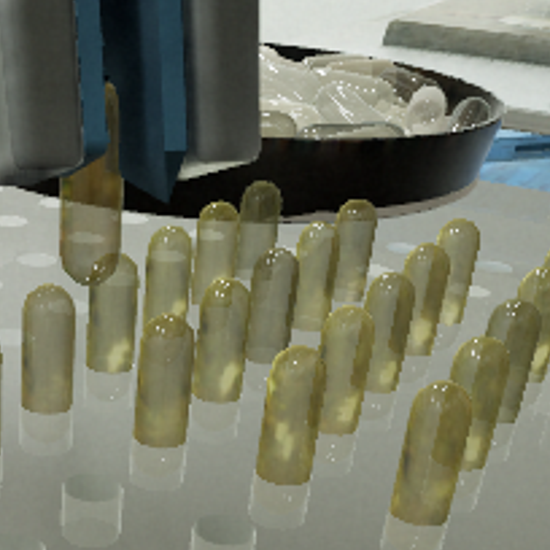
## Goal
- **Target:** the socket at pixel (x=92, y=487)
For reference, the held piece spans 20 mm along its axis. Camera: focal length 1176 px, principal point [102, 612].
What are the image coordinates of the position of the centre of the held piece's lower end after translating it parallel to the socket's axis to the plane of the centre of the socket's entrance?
[81, 451]

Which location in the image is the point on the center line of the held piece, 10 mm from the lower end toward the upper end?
[91, 183]

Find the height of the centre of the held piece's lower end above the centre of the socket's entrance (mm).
18.8 mm

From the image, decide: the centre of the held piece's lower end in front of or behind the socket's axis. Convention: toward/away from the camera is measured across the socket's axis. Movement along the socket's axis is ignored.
behind

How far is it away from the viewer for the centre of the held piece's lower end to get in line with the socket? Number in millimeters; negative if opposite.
-8.5

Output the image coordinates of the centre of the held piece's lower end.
[89, 285]

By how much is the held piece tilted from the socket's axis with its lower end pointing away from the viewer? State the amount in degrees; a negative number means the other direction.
-3

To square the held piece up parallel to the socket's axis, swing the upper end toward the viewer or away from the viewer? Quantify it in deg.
toward, 3°

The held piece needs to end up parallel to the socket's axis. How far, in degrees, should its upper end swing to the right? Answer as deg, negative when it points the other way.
1
